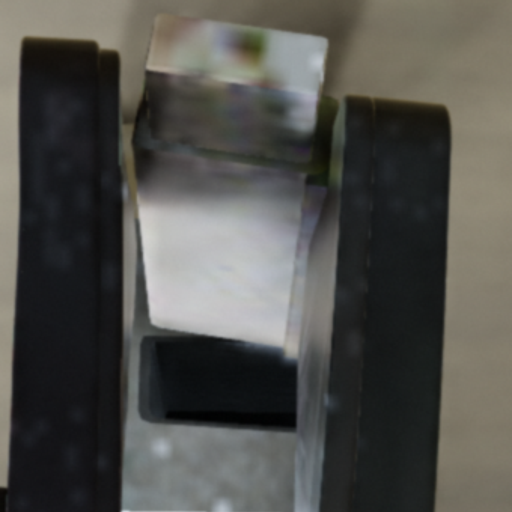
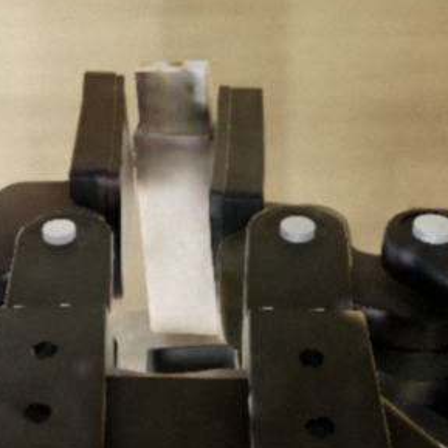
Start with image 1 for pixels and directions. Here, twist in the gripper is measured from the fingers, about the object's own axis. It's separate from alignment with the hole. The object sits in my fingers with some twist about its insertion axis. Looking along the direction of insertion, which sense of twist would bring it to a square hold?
Counterclockwise

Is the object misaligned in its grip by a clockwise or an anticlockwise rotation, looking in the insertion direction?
Clockwise

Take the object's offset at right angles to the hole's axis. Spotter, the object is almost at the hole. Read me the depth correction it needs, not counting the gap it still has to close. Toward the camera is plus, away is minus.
+6.2 mm

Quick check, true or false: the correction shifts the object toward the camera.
True

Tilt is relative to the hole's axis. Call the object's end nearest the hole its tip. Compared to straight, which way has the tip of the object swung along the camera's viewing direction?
Toward the camera

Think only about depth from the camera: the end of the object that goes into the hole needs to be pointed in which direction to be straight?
Away from the camera

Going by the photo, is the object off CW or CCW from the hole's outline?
It's off 8.4° CW.

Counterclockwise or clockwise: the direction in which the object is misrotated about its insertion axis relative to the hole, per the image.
clockwise

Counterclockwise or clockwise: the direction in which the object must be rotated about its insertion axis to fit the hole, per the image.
counterclockwise
